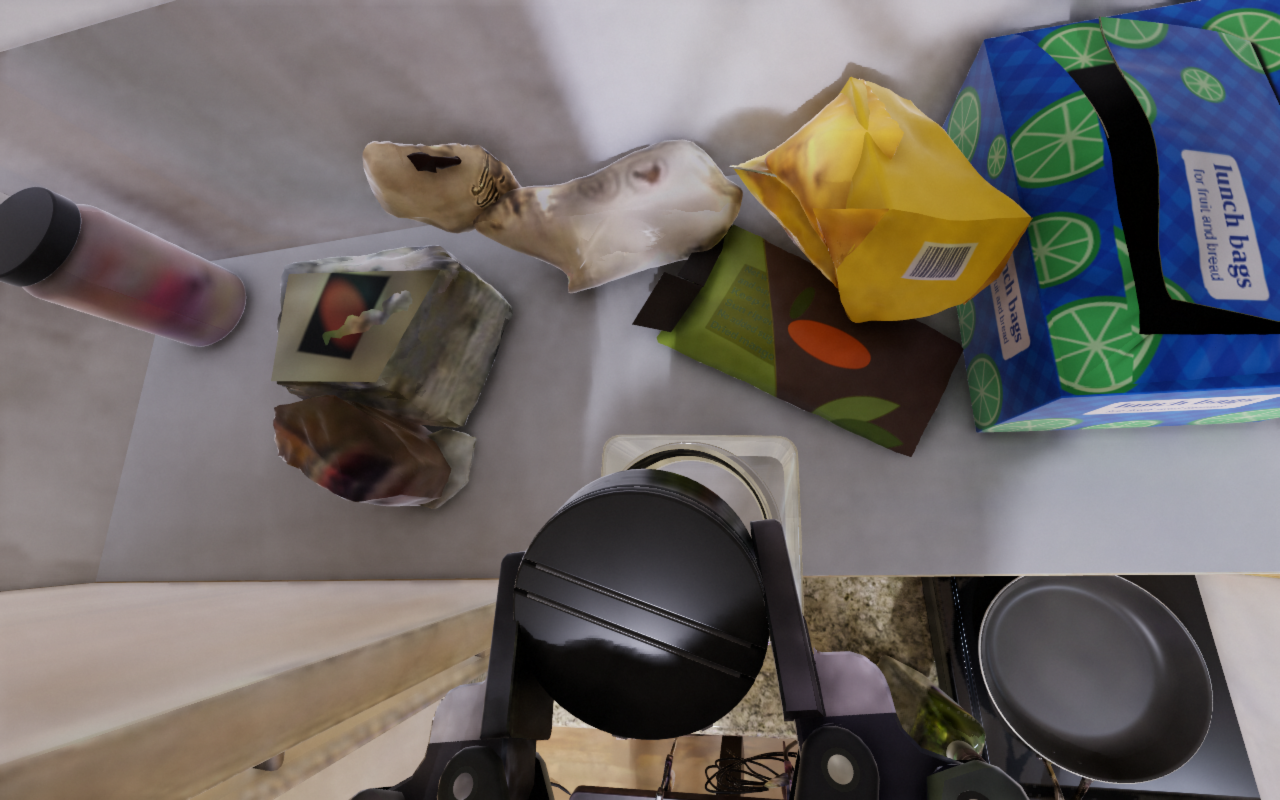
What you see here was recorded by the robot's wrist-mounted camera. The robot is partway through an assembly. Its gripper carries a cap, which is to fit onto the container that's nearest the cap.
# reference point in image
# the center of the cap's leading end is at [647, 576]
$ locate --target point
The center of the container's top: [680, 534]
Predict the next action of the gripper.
Swing the cap's rear end 3° left and 19° toward the top of the picture, pivoting on its leading end. Shift the cap 7 mm right and 10 mm toward the top of the picture. Then push it straight on.
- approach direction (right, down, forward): [0.20, 0.24, 0.95]
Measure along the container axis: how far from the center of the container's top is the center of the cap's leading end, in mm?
Hard to tell when looking along the axis: probably 6 to 21 mm. A look from the side would settle it.
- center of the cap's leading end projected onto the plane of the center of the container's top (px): [656, 572]
